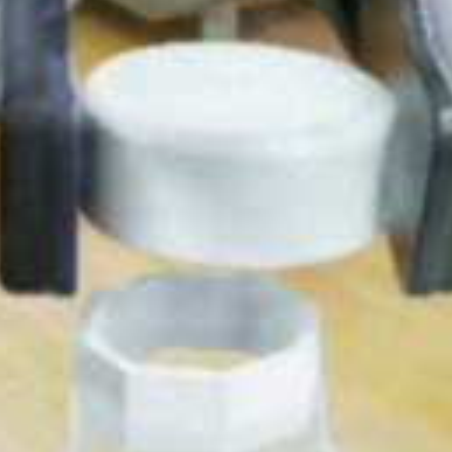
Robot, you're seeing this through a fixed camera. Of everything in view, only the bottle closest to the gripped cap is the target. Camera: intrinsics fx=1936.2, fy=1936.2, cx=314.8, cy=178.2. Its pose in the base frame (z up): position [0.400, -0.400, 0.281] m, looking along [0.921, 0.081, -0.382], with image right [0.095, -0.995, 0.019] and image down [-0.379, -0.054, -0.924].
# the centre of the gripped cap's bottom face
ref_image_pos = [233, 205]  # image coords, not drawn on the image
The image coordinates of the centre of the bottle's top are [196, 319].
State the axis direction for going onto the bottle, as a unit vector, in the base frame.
[0.00, 0.00, -1.00]
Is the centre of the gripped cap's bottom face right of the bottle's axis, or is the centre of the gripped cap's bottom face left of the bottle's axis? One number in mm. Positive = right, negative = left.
3
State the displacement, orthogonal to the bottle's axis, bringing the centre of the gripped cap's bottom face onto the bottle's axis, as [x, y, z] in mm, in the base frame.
[-3.1, 3.0, 0.0]
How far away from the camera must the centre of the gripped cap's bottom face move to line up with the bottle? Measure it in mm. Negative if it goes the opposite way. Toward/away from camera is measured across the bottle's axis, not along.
-3
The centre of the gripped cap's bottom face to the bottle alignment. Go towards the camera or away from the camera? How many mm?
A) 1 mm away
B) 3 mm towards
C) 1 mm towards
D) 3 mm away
B
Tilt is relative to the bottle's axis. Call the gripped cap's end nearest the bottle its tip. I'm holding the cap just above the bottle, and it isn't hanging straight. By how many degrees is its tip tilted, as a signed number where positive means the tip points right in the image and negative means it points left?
-3°
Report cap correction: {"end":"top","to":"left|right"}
{"end":"top","to":"left"}
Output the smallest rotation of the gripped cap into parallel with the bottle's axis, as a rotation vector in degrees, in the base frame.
[-3, -1, 0]
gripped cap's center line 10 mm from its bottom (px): [240, 105]
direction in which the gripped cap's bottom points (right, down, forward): [-0.08, 0.93, 0.36]
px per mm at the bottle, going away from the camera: 4.7
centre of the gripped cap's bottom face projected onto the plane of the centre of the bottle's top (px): [233, 306]
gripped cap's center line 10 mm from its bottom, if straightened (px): [233, 106]
